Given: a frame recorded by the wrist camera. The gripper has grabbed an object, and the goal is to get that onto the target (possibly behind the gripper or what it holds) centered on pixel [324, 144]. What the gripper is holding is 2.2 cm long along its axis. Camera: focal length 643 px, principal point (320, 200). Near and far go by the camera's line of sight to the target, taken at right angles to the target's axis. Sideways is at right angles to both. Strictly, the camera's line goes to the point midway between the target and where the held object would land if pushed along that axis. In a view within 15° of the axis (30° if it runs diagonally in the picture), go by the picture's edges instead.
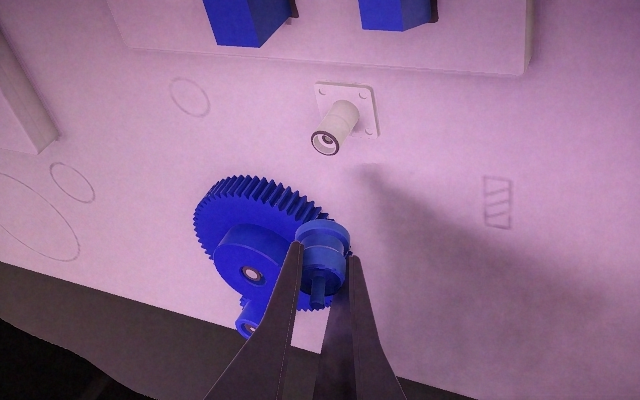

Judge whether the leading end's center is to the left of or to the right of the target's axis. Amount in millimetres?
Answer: 12.8 mm right
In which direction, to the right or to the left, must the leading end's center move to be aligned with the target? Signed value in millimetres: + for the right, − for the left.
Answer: -12.8
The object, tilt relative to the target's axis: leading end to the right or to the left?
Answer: Left
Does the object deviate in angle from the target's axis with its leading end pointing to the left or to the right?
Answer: Left
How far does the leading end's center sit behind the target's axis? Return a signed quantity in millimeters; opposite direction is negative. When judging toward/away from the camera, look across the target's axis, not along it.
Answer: +12.3
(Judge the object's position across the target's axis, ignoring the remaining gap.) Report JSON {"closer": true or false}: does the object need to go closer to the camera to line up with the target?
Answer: {"closer": true}
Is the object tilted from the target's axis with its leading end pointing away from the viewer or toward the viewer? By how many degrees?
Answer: 8° away
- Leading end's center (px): (322, 236)
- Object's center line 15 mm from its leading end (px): (318, 281)
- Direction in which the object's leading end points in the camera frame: [0.07, -0.72, 0.69]
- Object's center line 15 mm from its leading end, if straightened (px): (298, 277)
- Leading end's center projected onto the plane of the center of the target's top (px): (347, 193)
